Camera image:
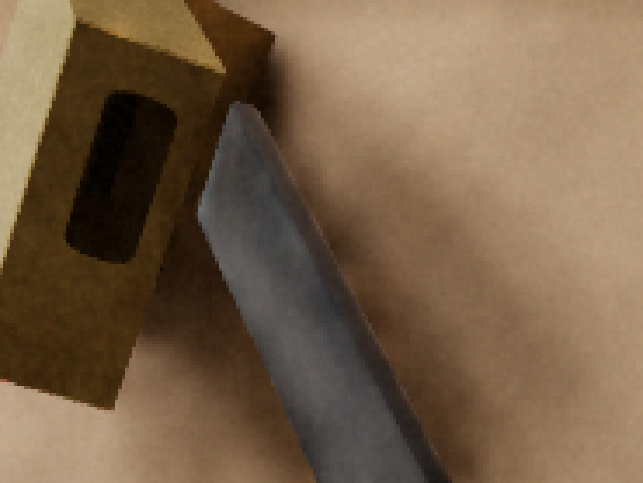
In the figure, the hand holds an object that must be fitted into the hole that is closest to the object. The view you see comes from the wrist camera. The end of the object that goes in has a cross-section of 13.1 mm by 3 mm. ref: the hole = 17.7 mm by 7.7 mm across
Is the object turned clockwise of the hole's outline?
No.
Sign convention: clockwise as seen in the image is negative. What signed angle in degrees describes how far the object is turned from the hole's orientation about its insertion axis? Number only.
4
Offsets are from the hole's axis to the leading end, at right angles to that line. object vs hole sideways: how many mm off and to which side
10.4 mm, right
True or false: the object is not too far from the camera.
True
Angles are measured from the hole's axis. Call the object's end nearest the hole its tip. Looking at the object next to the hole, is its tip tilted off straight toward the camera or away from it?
Its tip is tilted off toward the camera.
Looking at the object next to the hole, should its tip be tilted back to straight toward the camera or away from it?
Its tip should be tilted back away from the camera.
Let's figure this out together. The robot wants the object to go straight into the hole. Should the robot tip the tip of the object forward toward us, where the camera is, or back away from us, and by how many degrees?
Back away from us, 13 degrees.
